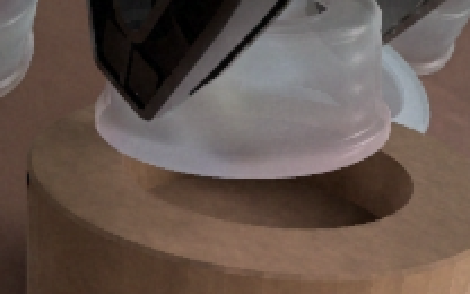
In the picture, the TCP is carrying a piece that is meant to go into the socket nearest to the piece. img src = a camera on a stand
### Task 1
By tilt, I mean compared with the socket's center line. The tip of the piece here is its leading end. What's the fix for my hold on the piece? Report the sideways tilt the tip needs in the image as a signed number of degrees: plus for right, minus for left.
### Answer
-4°

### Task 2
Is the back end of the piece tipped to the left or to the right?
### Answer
left

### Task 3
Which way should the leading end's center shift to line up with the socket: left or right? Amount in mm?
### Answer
right, 4.6 mm

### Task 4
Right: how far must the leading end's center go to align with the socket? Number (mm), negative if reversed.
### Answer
4.6

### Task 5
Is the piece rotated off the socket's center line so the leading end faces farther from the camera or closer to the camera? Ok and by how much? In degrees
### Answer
farther, 1°

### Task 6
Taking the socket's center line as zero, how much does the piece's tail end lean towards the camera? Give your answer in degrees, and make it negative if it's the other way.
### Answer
1
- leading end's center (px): (242, 122)
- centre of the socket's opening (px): (268, 166)
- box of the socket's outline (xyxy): [122, 116, 413, 229]
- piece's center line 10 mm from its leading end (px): (244, 57)
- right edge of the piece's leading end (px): (389, 129)
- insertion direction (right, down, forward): [-0.10, 0.86, 0.51]
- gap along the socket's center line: 6.6 mm
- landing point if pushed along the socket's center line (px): (238, 163)
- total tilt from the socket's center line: 4°
